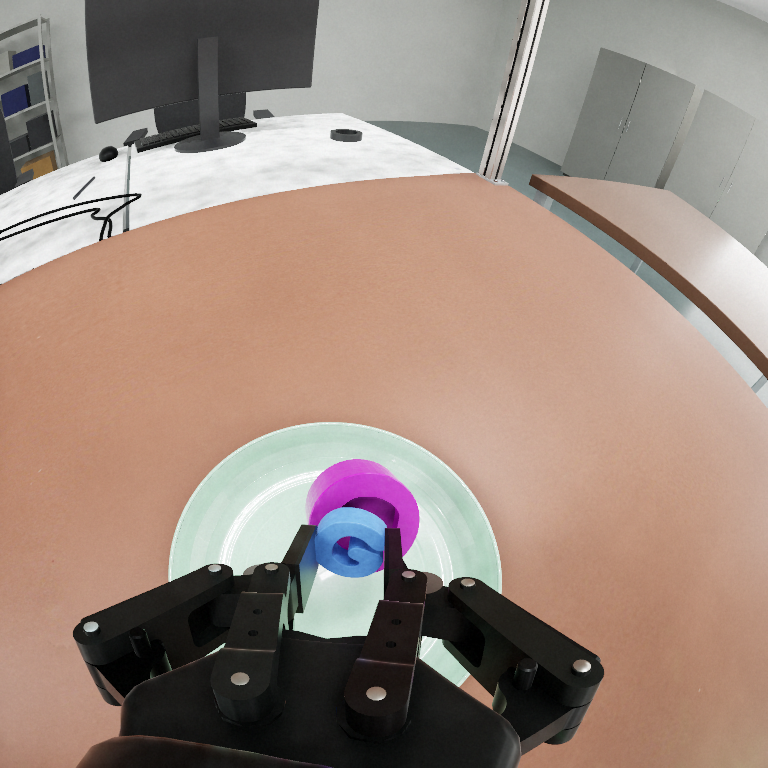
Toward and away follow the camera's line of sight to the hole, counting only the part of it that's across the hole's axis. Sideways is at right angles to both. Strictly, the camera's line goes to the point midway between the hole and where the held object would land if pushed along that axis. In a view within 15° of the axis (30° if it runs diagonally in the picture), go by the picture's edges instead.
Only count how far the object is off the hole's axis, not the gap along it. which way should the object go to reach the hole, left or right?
right
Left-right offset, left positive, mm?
8 mm
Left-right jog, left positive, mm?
-8 mm
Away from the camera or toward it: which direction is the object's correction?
Away from the camera.
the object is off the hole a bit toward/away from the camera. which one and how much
toward, 3 mm
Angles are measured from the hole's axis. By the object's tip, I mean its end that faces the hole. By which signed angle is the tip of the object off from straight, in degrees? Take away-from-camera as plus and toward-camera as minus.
-4°
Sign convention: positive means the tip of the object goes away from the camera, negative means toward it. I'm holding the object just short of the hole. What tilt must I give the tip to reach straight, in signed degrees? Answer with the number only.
4
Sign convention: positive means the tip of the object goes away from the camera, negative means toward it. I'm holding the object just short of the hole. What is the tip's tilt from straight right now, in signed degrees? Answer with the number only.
-4
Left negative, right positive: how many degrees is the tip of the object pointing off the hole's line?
17°
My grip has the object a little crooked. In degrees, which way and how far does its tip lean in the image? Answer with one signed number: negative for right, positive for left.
-17°
